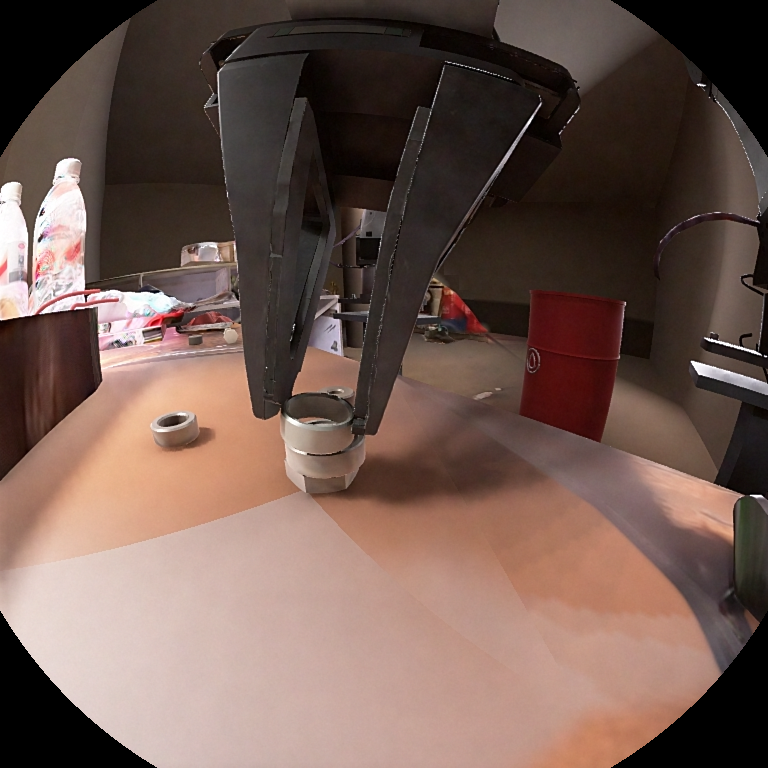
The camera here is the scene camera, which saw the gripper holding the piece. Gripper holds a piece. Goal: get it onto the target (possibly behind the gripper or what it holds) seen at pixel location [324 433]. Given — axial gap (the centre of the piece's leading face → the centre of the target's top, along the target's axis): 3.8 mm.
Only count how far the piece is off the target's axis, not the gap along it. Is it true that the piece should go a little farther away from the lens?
Yes
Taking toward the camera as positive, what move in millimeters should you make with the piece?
-7.4 mm
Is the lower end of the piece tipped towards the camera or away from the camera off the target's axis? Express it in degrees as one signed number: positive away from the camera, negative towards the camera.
8
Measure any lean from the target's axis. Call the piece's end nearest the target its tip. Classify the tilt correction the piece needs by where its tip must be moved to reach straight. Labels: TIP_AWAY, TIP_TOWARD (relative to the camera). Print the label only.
TIP_TOWARD
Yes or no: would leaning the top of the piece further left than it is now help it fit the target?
yes
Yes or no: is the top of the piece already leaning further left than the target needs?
no
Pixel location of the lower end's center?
(317, 433)
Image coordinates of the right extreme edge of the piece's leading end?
(353, 435)
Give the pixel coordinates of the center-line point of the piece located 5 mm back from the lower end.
(318, 415)
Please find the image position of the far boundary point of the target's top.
(322, 418)
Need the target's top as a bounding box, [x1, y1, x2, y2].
[284, 417, 365, 453]
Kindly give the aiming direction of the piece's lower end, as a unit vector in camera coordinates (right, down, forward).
[-0.17, 0.91, 0.38]
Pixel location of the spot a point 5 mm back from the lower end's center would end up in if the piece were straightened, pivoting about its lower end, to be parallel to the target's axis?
(315, 414)
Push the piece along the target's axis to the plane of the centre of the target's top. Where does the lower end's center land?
(318, 447)
